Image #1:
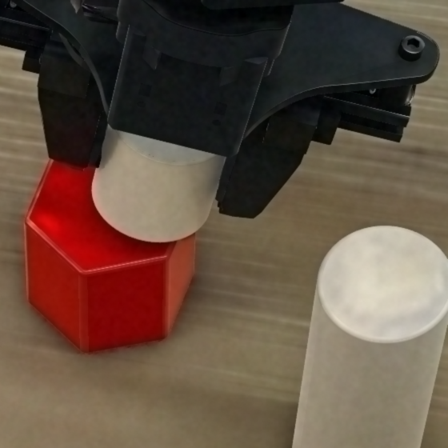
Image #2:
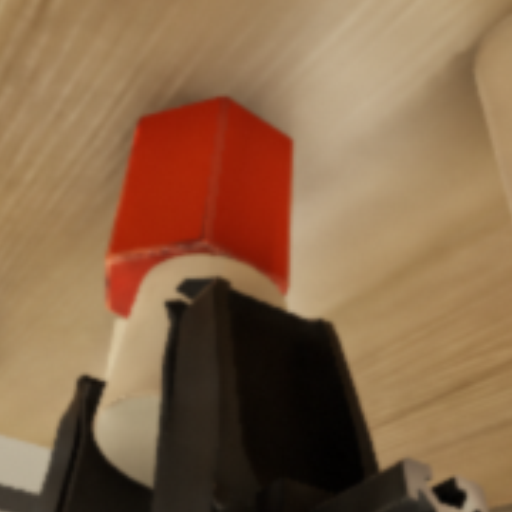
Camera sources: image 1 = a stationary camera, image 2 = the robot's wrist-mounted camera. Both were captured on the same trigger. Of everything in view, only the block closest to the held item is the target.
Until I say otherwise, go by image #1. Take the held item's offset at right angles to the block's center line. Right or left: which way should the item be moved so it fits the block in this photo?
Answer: left
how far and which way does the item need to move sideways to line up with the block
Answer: 9.9 mm left
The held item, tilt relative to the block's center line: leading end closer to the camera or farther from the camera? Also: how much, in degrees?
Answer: Closer, 8 degrees
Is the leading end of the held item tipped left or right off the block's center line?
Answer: Left
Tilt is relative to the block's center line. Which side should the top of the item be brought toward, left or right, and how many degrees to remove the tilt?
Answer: Left, 10°
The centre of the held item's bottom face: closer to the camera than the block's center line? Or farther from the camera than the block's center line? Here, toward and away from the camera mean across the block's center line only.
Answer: Closer
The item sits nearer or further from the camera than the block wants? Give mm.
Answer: Nearer, 1.9 mm.
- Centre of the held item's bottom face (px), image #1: (151, 196)
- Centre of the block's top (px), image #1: (110, 203)
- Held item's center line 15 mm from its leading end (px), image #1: (161, 155)
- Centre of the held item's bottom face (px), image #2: (213, 307)
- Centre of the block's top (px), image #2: (192, 299)
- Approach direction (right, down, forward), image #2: [0.10, -0.71, 0.70]
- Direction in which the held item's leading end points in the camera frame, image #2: [0.18, -0.54, 0.82]
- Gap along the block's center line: 5.8 mm
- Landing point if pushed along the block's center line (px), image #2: (216, 280)
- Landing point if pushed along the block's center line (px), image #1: (151, 209)
